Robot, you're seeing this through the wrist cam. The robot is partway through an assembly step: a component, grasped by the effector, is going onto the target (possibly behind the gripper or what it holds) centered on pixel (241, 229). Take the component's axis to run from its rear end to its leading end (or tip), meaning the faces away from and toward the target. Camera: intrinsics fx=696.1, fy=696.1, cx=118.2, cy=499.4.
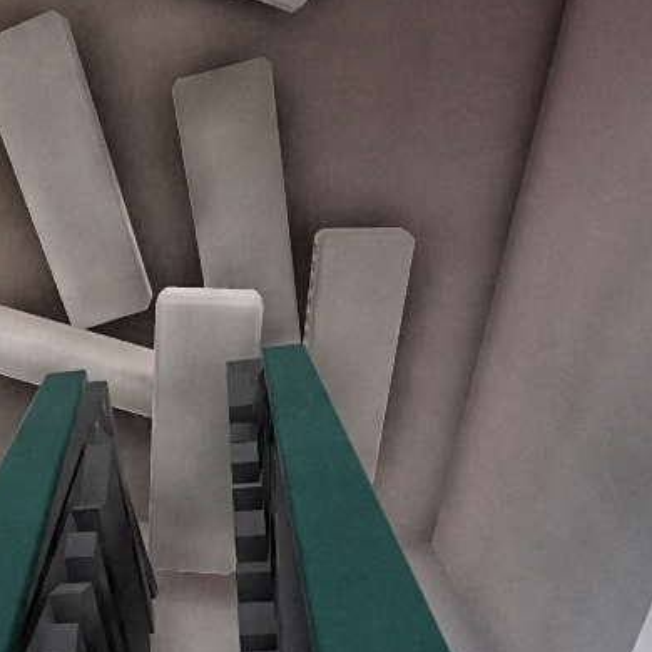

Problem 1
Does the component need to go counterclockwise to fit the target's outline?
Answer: Yes
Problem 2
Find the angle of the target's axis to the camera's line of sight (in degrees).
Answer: 9°
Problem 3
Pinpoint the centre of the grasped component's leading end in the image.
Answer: (200, 431)
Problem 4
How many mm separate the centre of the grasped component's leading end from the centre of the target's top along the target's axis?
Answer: Hard to tell from nearly end-on: about 4 to 15 mm. A look from the side would settle it.
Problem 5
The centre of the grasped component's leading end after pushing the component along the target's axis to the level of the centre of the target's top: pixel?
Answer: (200, 394)
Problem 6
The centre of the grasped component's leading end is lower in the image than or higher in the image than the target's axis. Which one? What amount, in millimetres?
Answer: lower, 20.1 mm
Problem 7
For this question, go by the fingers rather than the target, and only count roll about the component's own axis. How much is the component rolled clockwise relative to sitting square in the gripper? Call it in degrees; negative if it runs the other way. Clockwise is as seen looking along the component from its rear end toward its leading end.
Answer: +9
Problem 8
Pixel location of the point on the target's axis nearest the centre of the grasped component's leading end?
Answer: (247, 246)
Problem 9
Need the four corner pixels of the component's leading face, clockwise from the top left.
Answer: (159, 285), (261, 288), (234, 552), (150, 546)
